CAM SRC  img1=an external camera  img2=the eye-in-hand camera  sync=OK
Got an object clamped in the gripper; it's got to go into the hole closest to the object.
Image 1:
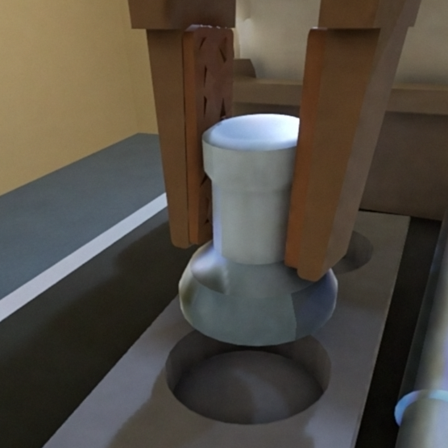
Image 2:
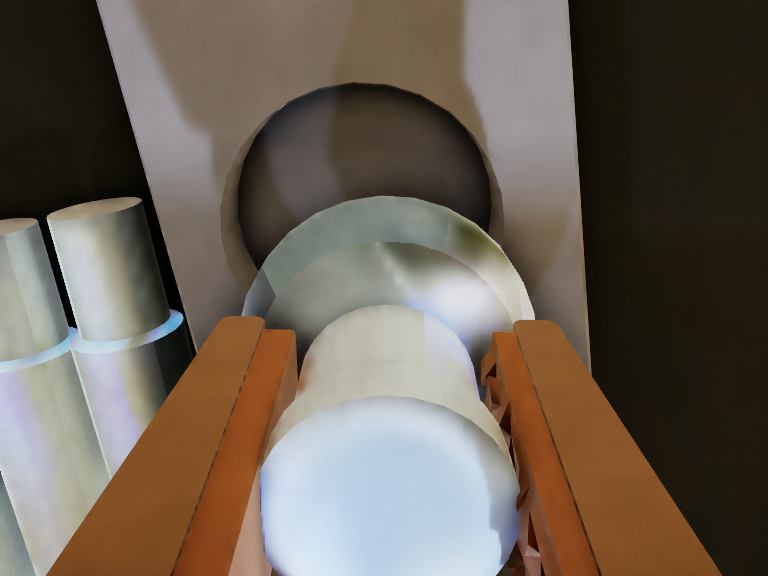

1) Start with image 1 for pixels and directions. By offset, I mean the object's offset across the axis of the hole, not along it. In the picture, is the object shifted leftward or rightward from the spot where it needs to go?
It's shifted rightward.
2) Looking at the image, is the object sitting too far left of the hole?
No
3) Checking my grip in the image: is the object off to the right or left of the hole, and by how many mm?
Right, 2.1 mm
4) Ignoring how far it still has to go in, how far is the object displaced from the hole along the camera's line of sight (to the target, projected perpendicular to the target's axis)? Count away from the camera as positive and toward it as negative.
+10.4 mm
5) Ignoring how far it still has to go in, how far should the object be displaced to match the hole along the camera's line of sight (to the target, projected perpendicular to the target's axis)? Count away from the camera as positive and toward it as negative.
-10.4 mm
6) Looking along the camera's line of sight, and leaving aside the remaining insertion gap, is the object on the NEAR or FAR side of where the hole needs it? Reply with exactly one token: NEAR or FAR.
FAR
